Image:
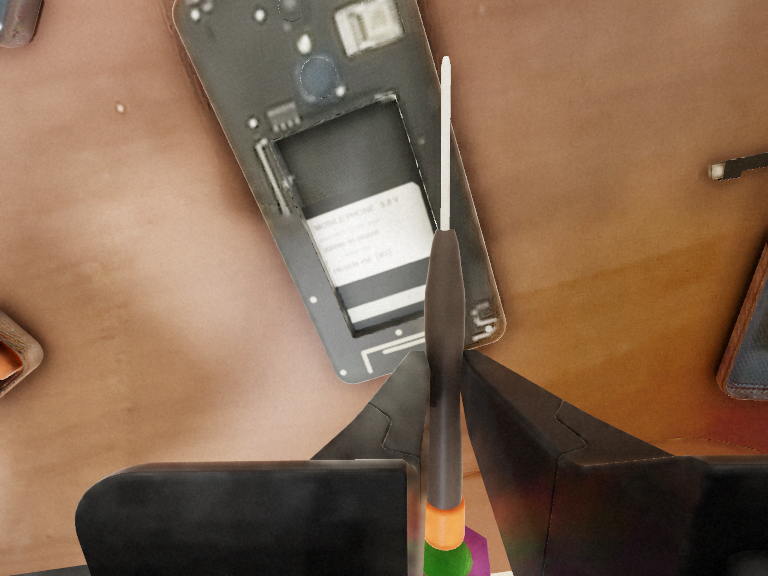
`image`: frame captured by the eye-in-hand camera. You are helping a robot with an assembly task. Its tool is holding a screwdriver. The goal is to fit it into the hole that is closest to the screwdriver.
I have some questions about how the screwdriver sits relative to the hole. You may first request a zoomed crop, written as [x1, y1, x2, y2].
[350, 346, 580, 576]
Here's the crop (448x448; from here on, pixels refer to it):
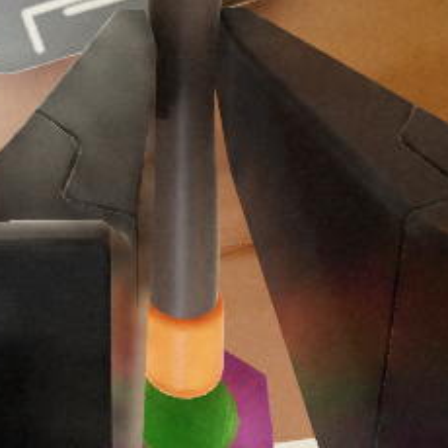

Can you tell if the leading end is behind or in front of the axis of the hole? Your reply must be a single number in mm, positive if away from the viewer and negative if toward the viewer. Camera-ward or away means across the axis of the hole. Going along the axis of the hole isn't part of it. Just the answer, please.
4.1

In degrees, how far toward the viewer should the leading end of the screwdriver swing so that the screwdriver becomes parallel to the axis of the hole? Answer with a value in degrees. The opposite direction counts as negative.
-7.3

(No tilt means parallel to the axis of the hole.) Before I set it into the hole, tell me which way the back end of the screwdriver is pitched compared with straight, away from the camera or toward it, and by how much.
Away from the camera by 7.3°

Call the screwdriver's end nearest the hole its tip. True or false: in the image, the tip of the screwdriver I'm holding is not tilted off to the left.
True

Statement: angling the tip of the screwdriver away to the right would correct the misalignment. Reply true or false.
false

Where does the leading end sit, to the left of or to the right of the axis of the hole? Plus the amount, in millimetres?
left, 0.5 mm

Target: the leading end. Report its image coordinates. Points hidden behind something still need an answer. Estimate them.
(181, 370)

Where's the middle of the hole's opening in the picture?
(181, 408)

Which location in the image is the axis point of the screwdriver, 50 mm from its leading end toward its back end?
(183, 40)

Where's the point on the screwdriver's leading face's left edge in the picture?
(141, 363)

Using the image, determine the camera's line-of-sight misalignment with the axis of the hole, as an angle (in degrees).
37.7°

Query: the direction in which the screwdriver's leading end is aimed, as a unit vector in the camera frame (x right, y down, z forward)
[0.03, 0.98, 0.20]

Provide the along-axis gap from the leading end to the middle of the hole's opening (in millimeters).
2.1 mm

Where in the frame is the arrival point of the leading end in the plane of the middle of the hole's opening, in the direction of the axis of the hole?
(180, 380)
